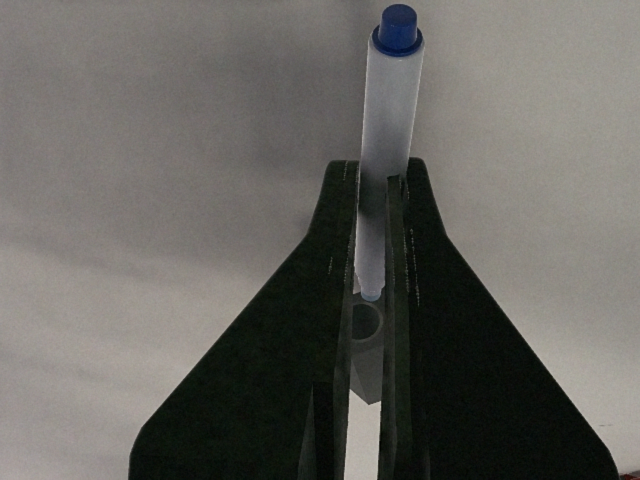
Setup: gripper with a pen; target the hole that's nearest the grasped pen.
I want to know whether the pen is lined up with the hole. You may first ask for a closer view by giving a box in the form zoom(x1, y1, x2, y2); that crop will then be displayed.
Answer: zoom(290, 230, 430, 370)
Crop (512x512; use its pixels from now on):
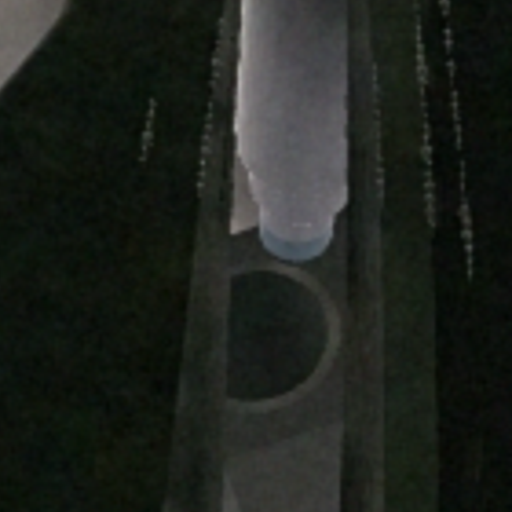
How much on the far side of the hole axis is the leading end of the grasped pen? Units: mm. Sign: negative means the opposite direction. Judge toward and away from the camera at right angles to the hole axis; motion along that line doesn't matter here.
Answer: 1.0
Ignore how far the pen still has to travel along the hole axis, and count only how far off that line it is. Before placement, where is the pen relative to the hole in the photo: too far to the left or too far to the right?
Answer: It's too far to the right.
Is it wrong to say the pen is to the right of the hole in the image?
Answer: No
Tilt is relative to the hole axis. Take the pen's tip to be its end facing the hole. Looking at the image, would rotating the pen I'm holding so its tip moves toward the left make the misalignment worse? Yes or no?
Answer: Yes
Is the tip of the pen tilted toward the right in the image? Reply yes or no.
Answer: no
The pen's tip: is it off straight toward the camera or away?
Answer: Away, by 2.8°.
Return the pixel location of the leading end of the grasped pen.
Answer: [292, 257]
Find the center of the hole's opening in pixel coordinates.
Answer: [255, 334]
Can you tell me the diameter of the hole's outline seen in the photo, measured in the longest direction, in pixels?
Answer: 146 px
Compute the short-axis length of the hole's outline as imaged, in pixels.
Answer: 128 px
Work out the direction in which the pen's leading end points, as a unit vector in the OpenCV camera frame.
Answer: [0.01, 0.55, 0.83]
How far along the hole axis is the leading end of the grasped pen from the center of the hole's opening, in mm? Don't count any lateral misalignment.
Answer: 7.6 mm
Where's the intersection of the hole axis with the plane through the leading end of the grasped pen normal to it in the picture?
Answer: [240, 285]
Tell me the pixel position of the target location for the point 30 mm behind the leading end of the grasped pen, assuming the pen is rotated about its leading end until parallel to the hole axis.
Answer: [228, 19]
